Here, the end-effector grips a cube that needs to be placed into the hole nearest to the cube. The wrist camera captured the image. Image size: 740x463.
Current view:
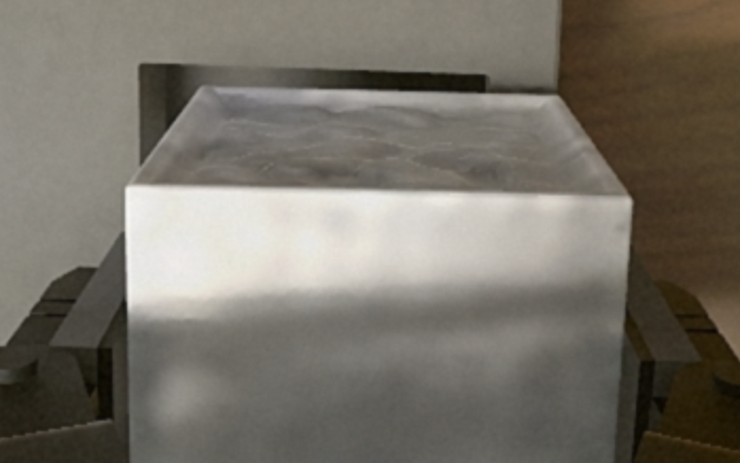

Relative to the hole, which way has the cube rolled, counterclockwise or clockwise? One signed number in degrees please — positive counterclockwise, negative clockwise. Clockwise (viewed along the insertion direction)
-0.2

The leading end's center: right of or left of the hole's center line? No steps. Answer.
Right

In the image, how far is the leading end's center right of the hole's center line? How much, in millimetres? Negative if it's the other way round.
10.8

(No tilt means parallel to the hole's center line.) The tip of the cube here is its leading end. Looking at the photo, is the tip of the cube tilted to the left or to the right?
To the left.

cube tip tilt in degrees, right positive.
-3.7

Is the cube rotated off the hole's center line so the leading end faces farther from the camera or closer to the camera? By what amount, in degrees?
Closer, 1.0°

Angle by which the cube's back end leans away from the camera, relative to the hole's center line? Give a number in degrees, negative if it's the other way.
1.0

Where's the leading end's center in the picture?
[376, 253]

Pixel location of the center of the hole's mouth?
[311, 231]

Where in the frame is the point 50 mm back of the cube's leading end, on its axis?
[374, 413]

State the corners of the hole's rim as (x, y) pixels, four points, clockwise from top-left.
[138, 62], [490, 74], [477, 394], [141, 379]

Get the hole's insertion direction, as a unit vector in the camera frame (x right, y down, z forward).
[0.03, -0.16, 0.99]

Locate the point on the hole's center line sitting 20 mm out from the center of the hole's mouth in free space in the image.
[294, 273]

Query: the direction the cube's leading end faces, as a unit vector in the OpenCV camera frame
[-0.02, -0.19, 0.98]

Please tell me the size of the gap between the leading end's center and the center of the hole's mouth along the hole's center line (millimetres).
8.2 mm

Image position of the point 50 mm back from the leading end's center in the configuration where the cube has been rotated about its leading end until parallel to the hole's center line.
[348, 398]

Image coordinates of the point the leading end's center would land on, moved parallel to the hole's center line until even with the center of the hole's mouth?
[379, 237]
